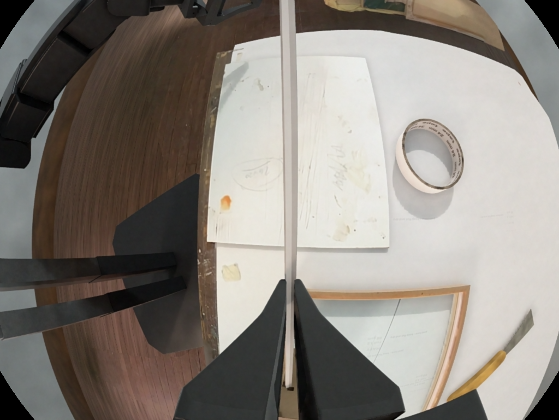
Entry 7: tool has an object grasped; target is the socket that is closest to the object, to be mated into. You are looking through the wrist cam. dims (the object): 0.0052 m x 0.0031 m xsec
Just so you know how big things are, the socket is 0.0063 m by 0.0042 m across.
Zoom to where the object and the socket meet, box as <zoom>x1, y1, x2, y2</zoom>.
<zoom>240, 320, 340, 420</zoom>
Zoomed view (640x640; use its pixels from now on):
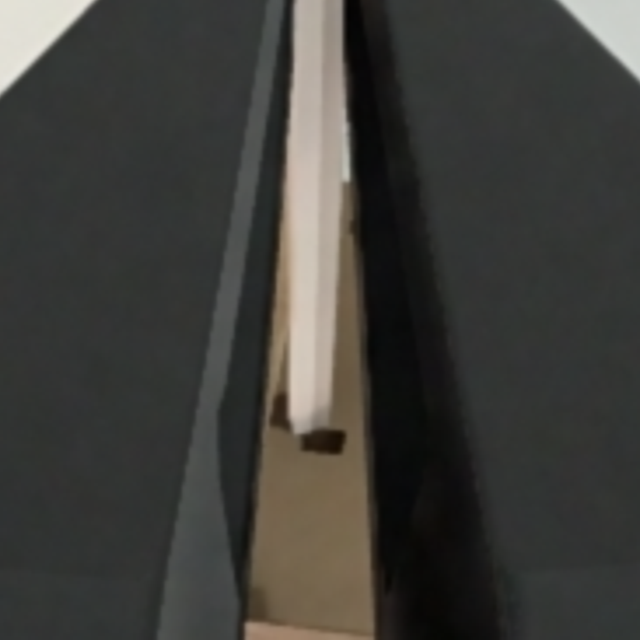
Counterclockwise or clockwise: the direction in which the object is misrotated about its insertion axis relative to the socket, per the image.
counterclockwise
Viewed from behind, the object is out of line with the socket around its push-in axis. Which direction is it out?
Counterclockwise
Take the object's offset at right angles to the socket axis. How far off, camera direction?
3 mm too far from the camera.
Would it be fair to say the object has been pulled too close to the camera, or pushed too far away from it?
pushed
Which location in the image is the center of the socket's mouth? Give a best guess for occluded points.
(322, 440)
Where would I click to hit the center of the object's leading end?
(309, 422)
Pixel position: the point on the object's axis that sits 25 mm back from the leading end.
(311, 355)
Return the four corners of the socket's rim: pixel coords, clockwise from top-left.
(302, 425), (346, 430), (342, 456), (297, 450)
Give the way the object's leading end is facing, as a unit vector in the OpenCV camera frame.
[0.02, 0.92, 0.39]
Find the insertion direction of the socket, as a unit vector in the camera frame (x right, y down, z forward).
[0.02, 0.92, 0.40]
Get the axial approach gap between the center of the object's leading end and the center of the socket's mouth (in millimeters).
0
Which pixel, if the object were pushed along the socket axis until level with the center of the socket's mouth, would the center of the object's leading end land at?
(309, 422)
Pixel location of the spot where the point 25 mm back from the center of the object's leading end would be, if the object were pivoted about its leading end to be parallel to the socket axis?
(310, 357)
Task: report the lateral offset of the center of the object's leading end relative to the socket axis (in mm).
4
